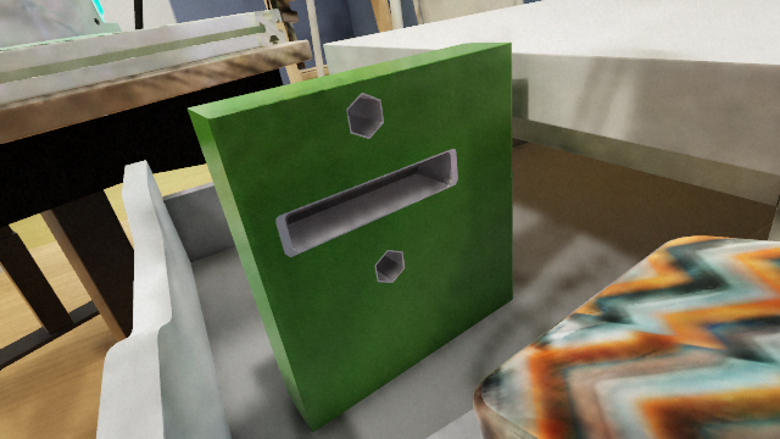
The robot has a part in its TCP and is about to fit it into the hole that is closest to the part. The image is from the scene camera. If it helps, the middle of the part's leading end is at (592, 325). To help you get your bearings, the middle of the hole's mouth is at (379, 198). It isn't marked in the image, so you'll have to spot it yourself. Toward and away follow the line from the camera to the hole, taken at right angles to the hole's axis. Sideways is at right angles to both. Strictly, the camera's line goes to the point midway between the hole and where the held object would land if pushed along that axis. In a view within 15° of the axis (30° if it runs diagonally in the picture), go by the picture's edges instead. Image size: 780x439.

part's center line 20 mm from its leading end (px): (688, 353)
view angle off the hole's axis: 38°

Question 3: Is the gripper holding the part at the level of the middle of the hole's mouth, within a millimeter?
no
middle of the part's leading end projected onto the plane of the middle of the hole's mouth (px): (362, 203)

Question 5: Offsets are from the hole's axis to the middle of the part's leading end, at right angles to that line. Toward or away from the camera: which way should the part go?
Away from the camera

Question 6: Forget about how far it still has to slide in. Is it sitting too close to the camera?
Yes

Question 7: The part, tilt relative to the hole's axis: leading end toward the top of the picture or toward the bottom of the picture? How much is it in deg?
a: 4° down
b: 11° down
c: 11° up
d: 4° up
b

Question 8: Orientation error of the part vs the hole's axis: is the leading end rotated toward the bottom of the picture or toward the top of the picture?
down

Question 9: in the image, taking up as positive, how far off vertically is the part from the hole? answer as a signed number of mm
-5.2 mm

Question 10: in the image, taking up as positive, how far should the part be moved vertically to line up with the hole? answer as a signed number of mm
+5.2 mm

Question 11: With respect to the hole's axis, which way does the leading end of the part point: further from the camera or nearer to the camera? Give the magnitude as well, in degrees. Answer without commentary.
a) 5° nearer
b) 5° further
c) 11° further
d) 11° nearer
c
